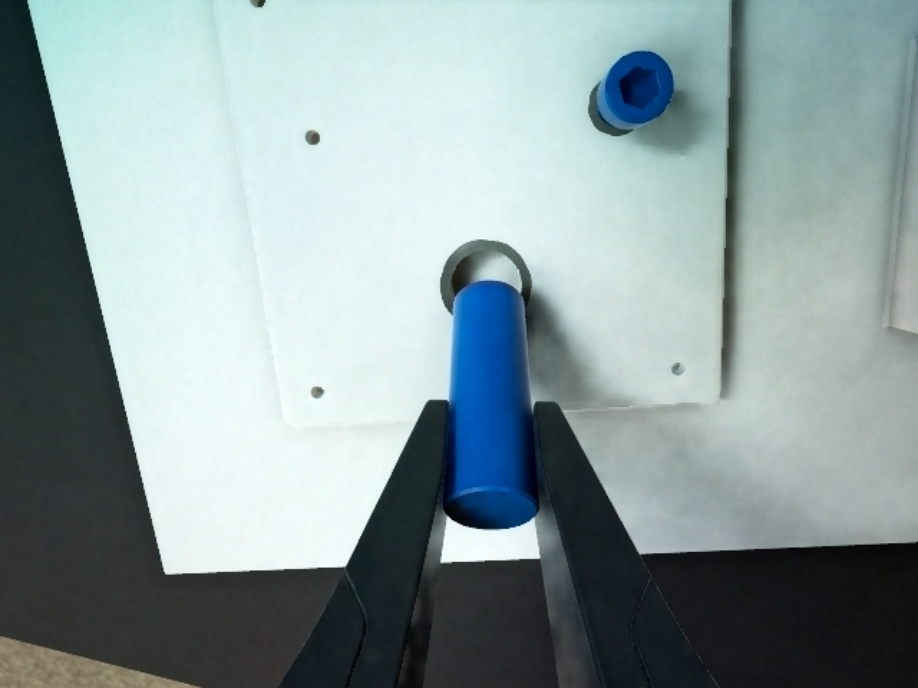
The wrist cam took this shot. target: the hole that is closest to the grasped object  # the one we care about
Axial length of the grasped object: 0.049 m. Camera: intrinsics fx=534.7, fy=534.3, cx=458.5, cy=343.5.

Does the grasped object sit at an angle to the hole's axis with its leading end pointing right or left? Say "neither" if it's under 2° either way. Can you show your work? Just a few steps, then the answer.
Leading end at [488, 305]
30 mm back along its center line: [490, 414]
If it were straight, that would be at [489, 333]
The difference has a component of 2.6 px right
At about 5.52 px/mm, that's 2.6 / 5.52 = 0.5 mm
Its rear end leans asin(0.5 / 30) = 1° that way, so its leading end points left
Final answer: neither

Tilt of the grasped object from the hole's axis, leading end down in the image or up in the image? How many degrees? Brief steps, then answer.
Leading end at [488, 305]
30 mm back along its center line: [490, 414]
If it were straight, that would be at [489, 333]
The difference has a component of 89.9 px down in the image
At about 5.28 px/mm, that's 89.9 / 5.28 = 17.0 mm
Its rear end leans asin(17.0 / 30) = 35° that way, so its leading end points up in the image
Final answer: Up, 35°

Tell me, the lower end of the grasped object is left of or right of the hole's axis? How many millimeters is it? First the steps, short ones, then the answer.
Leading end at [488, 305], hole at [485, 286]
Gap along the axis ≈ 7.4 mm
Pushed straight in, it lands at [488, 300]
Its miss has a component of 2.8 px right
Scale that way ≈ 4.16 px/mm
Offset = 2.8 / 4.16 = 0.7 mm
Final answer: Right, 0.7 mm

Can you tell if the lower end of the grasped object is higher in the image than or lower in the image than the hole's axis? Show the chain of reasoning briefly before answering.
Leading end at [488, 305], hole at [485, 286]
Gap along the axis ≈ 7.4 mm
Pushed straight in, it lands at [488, 300]
Its miss has a component of 13.8 px down in the image
Scale that way ≈ 4.13 px/mm
Offset = 13.8 / 4.13 = 3.3 mm
Final answer: Lower
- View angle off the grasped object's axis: 44°
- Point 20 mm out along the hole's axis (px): [485, 298]
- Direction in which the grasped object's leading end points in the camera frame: [0.03, -0.74, 0.67]
